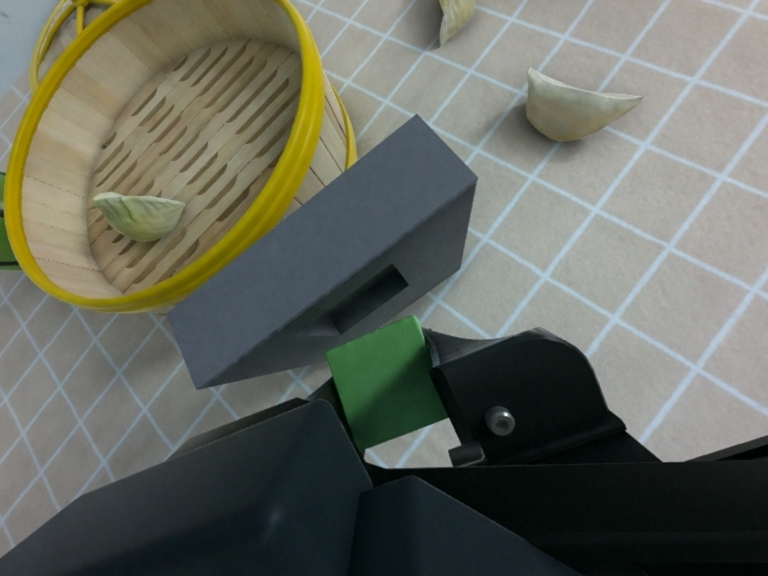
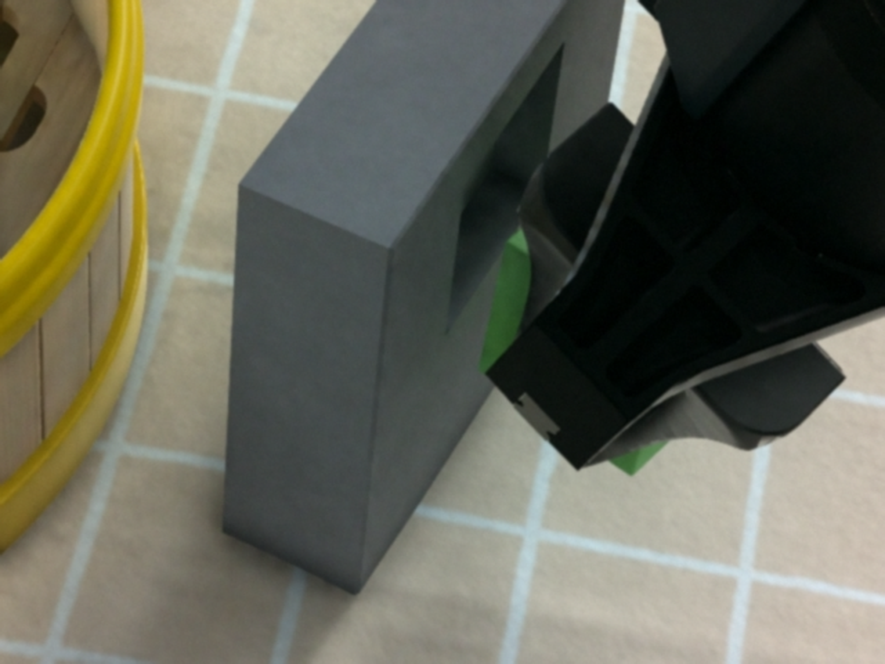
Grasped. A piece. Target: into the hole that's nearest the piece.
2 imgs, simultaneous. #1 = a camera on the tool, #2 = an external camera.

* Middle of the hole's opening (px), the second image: (504, 189)
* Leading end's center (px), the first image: (377, 333)
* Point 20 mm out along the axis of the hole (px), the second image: (609, 233)
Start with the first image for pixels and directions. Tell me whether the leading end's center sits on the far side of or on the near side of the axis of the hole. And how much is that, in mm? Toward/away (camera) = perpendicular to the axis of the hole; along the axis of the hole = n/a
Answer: 9 mm to the far side
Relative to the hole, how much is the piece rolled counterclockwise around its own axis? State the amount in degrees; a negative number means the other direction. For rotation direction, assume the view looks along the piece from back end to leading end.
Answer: -2
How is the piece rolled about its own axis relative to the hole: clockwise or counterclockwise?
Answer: Clockwise
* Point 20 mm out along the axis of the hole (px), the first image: (389, 350)
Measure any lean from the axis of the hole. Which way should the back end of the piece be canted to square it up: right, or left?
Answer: It should be canted right.
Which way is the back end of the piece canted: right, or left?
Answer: It's canted left.
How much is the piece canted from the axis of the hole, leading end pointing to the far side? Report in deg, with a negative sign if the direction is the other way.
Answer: -4
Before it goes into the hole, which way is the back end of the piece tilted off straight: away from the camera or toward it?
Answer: The back end is tilted 4° away from the camera.
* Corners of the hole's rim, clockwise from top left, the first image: (293, 336), (392, 262), (409, 285), (340, 335)
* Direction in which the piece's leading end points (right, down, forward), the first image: [-0.37, -0.90, 0.22]
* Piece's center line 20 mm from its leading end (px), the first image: (395, 381)
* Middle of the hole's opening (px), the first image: (360, 306)
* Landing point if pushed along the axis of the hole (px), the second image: (494, 230)
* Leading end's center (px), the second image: (549, 254)
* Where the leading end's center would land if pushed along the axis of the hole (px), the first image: (363, 311)
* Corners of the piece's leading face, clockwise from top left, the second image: (502, 241), (624, 136), (593, 265), (475, 370)
